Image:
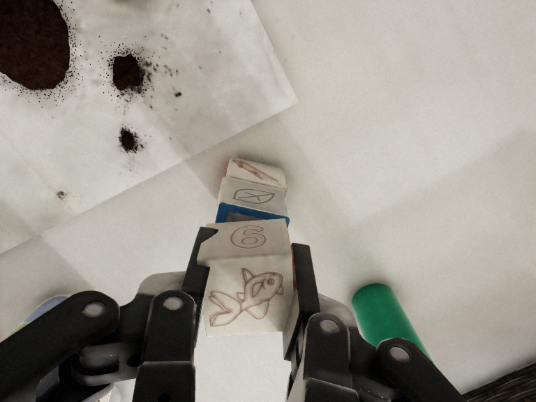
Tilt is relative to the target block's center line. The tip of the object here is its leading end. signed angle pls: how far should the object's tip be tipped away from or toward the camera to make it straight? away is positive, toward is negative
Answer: -5.3°
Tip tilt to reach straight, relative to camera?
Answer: 5.3° toward the camera.
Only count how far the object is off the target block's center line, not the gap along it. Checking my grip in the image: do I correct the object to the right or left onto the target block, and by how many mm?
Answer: Left, 0.7 mm
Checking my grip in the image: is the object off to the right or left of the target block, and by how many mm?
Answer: Right, 0.7 mm
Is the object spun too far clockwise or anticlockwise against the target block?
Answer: anticlockwise
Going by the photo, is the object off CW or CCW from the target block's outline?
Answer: It's off 17.9° CCW.
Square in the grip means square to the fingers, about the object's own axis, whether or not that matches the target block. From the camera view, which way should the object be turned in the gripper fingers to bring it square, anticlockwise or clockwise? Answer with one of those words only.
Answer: clockwise
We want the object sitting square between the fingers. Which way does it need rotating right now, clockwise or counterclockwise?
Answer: It needs rotating clockwise, by 14.5°.
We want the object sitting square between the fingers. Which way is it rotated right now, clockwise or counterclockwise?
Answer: Right now it's rotated counterclockwise, by 14.5°.
